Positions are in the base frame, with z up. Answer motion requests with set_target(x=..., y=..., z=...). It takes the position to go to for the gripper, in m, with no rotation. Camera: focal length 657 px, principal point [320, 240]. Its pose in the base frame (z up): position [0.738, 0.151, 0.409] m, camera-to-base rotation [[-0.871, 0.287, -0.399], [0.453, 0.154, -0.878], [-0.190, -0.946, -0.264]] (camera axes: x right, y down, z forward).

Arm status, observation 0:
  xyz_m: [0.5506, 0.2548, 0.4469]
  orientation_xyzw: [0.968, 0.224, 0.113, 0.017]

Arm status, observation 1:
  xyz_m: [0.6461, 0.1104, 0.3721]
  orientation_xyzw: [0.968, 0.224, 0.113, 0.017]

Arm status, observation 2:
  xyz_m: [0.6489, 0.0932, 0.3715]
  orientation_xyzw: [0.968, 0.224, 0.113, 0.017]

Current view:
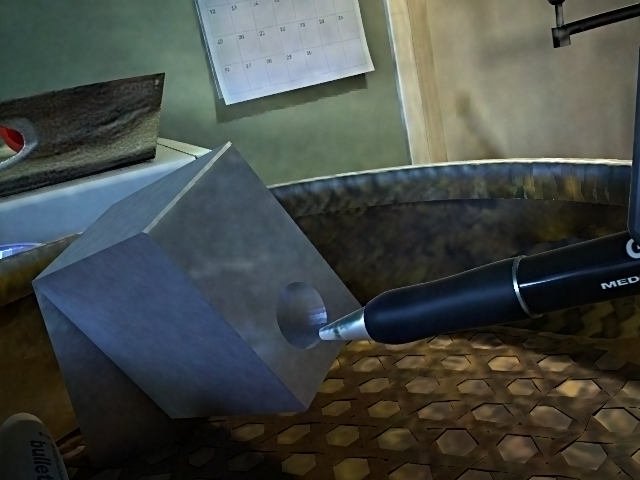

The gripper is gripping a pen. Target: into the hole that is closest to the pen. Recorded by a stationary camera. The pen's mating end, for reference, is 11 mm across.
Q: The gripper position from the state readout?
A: [0.6489, 0.0932, 0.3715]

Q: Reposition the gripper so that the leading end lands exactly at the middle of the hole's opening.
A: set_target(x=0.6480, y=0.0814, z=0.3724)

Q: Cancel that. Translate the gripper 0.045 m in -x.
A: set_target(x=0.6039, y=0.0932, z=0.3715)

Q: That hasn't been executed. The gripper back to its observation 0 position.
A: set_target(x=0.5506, y=0.2548, z=0.4469)
